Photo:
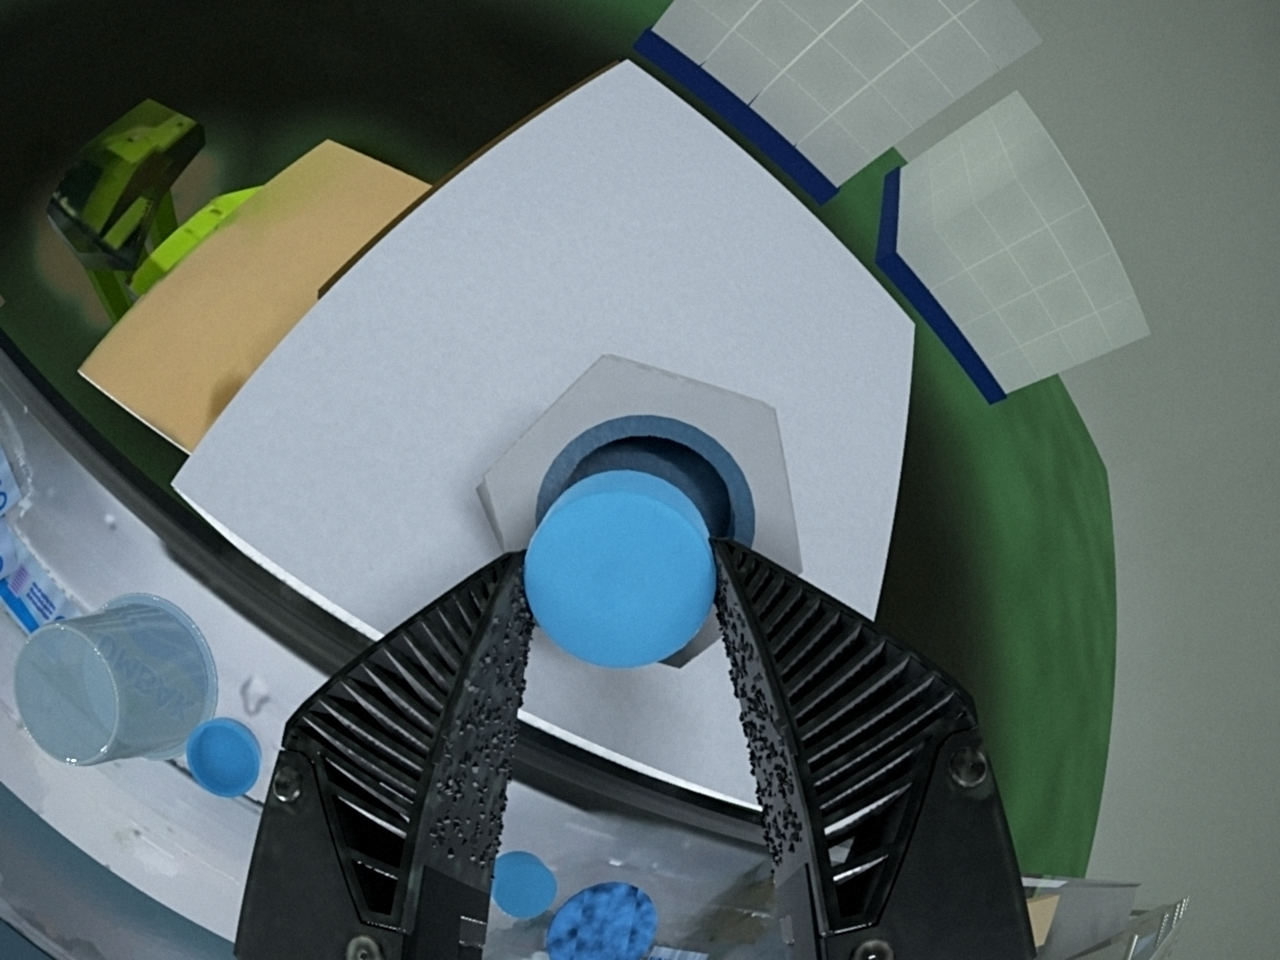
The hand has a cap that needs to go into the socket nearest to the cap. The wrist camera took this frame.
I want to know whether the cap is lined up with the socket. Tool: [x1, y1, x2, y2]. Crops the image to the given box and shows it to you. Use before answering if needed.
[400, 340, 830, 770]
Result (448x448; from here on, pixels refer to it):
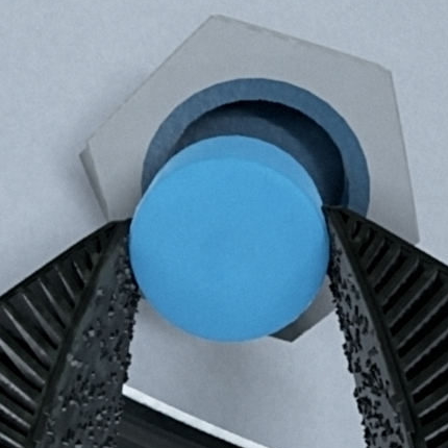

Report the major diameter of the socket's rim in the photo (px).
188

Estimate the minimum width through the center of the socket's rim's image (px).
178

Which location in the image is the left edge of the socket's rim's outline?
(161, 174)

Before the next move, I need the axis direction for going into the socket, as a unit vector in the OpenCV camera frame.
[0.06, -0.23, 0.97]

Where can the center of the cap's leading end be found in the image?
(233, 226)

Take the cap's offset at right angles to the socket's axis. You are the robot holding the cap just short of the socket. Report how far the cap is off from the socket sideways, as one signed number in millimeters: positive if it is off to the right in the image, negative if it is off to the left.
-2.8 mm

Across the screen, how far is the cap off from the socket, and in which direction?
2.8 mm to the left

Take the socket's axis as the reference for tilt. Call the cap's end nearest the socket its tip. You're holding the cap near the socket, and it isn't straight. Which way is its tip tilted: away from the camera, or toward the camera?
away

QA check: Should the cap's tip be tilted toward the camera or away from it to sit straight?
The tip should be tilted 4.1° toward the camera.

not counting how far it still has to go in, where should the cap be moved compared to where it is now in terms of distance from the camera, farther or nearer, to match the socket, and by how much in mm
nearer, 2.7 mm

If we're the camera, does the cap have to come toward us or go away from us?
toward us

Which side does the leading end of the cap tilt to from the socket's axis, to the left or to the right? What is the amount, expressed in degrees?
1.0° left

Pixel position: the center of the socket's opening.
(254, 193)

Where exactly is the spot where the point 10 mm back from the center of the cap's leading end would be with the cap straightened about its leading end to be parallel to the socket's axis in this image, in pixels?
(227, 247)

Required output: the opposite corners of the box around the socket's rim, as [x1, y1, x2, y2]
[161, 99, 349, 278]

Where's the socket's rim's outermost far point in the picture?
(237, 277)
